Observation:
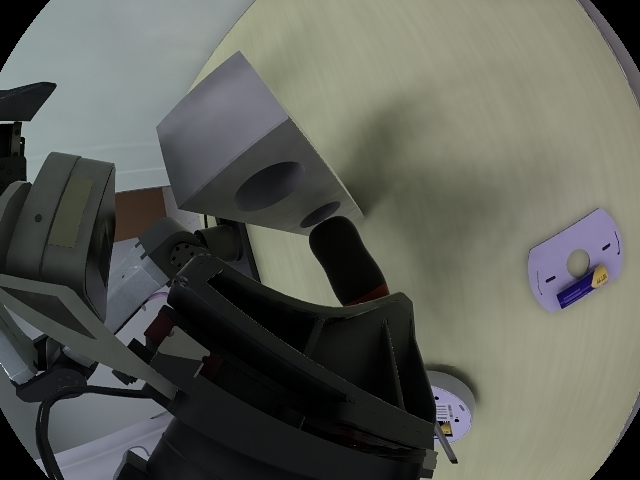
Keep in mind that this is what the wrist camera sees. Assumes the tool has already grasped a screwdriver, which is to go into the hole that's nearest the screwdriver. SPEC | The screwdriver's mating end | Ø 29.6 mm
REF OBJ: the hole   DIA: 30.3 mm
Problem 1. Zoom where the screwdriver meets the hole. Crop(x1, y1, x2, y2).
crop(260, 160, 430, 330)
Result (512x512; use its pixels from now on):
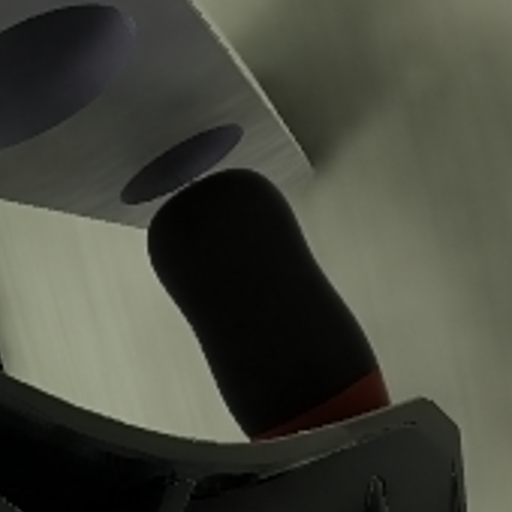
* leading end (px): (194, 189)
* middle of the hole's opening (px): (182, 166)
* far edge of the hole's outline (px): (191, 181)
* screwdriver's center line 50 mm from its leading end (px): (318, 410)
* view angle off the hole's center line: 74 degrees
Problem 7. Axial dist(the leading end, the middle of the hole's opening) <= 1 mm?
no
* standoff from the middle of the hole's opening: 8 mm
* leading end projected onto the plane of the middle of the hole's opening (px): (175, 157)
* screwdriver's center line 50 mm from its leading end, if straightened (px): (324, 407)
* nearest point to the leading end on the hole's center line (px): (200, 196)
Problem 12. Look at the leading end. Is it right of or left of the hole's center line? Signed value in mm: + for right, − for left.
0
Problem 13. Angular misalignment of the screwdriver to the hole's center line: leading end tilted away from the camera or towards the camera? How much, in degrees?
0 degrees
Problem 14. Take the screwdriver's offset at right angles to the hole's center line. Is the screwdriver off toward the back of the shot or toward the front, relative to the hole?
Toward the front
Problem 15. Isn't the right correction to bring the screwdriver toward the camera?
No
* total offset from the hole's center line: 8 mm
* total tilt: 1 degree
